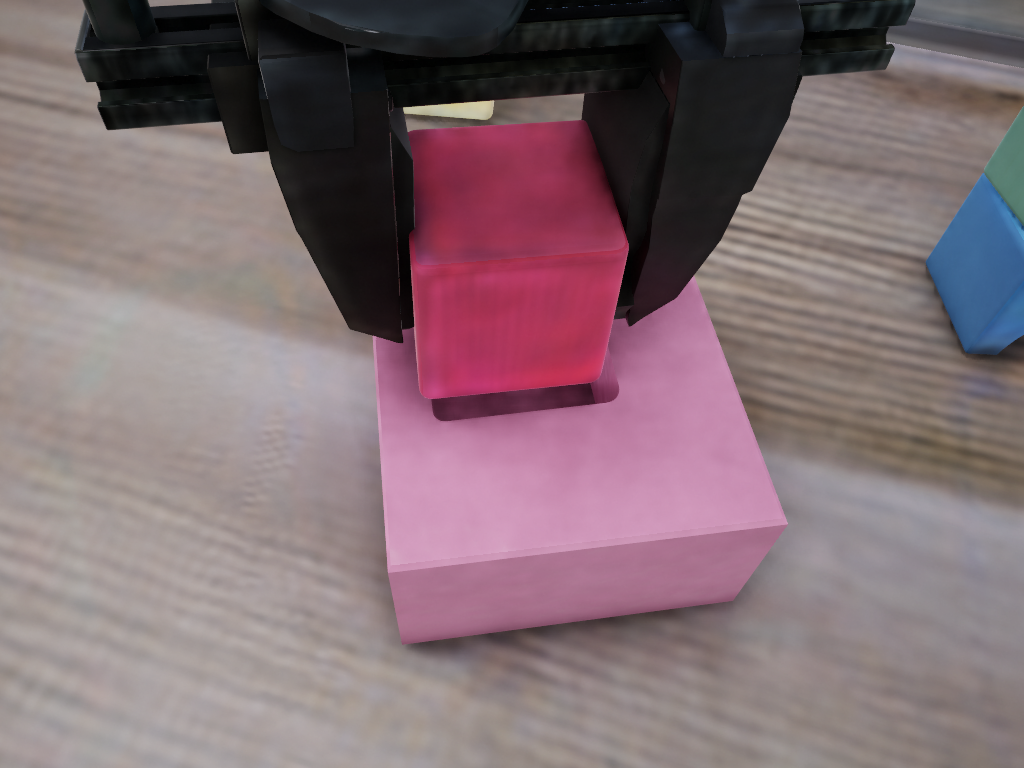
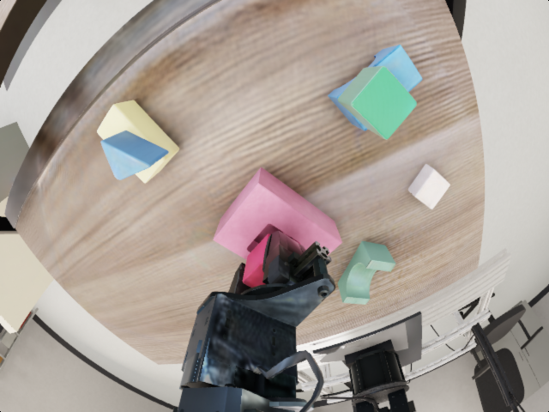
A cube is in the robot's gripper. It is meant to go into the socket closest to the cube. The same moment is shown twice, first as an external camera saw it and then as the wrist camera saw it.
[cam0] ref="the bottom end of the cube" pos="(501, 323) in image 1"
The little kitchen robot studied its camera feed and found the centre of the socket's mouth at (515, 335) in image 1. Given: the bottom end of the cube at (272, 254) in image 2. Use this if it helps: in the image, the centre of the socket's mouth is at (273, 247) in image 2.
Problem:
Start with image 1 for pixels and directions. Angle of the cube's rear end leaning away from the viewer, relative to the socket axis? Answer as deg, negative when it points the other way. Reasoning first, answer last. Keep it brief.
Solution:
Leading end at (501, 323)
20 mm back along its center line: (505, 235)
If it were straight, that would be at (505, 237)
The difference has a component of 2.4 px away from the viewer
At about 4.68 px/mm, that's 2.4 / 4.68 = 0.5 mm
Its rear end leans asin(0.5 / 20) = 1° that way, so its leading end points toward the viewer
Answer: +1
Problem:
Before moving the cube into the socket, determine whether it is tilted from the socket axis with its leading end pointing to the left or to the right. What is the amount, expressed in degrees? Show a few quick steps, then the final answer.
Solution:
Leading end at (501, 323)
20 mm back along its center line: (505, 235)
If it were straight, that would be at (505, 237)
The difference has a component of 0.5 px to the left
At about 6.63 px/mm, that's 0.5 / 6.63 = 0.1 mm
Its rear end leans asin(0.1 / 20) = 0° that way
Answer: 0°
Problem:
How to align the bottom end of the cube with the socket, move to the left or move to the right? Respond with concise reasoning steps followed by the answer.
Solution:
Leading end at (501, 323), socket at (515, 335)
Gap along the axis ≈ 5.5 mm
Pushed straight in, it lands at (500, 343)
Its miss has a component of 14.6 px to the left
Scale that way ≈ 5.66 px/mm
Offset = 14.6 / 5.66 = 2.6 mm
Answer: right
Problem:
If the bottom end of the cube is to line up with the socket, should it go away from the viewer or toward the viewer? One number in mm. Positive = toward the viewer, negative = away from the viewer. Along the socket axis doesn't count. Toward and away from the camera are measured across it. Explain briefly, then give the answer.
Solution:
Image 1: leading end at (501, 323), socket at (515, 335)
Image 2: leading end at (272, 254), socket at (273, 247)
Let g be the gap along the axis, d the offset away from image 1's camera, and s the offset to the right in image 1
s ≈ -2.6 mm
In image 1 it looks 1.9 mm out along the axis: 0.63 g + 0.77 d + 0.01 s = 1.9
In image 2 it looks 6.0 mm out along the axis: 0.63 g - 0.58 d - 0.51 s = 6.0
Solving: g = 5.5 mm, d = -2.0 mm
Answer: -2.0
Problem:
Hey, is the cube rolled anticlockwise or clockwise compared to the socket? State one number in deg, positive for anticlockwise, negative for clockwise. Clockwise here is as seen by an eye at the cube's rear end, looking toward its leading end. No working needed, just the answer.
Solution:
-1
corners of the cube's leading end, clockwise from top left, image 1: (408, 265), (570, 255), (604, 387), (420, 403)
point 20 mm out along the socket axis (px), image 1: (521, 255)
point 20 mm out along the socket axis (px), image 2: (273, 264)
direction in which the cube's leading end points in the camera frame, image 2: [0.02, -0.47, 0.88]
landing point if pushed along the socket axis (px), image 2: (272, 250)
